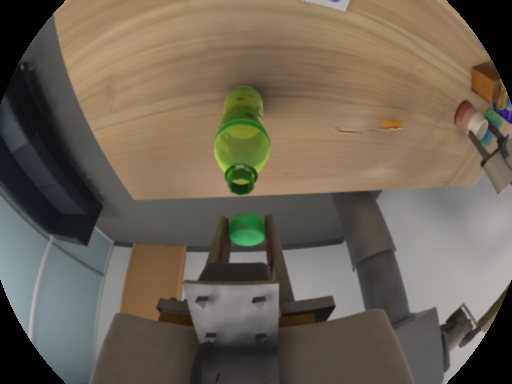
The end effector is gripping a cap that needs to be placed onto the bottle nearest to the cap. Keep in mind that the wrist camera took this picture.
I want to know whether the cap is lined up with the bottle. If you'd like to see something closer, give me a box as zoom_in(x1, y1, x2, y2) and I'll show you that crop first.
zoom_in(200, 130, 310, 240)
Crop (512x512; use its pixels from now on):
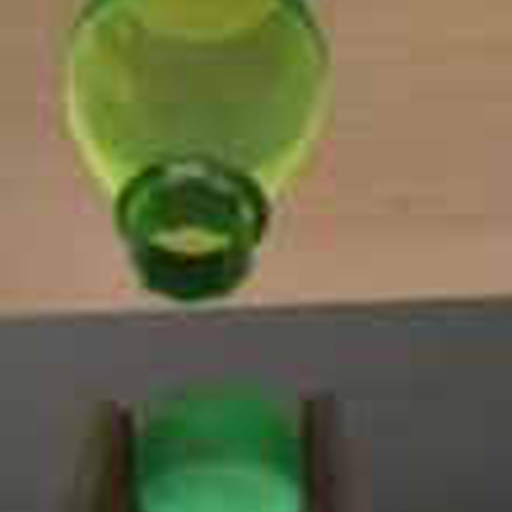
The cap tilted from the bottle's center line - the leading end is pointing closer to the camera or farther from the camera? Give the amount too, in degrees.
Farther, 3.3°
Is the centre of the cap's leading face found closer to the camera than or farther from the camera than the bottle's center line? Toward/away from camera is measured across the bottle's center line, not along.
Farther
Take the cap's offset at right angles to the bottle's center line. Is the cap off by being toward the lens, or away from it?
Away from the lens, 10.5 mm.
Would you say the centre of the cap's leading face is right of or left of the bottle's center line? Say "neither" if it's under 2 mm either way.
Right
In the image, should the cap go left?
Yes
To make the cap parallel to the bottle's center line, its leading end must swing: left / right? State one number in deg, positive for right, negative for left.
-1.0
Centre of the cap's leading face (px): (219, 433)
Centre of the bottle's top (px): (190, 265)
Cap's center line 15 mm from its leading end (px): (219, 504)
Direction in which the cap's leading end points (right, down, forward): [-0.02, -0.73, 0.69]
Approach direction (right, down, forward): [-0.04, -0.77, 0.64]
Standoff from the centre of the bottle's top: 32.1 mm
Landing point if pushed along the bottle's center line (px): (218, 299)
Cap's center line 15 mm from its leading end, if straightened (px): (220, 506)
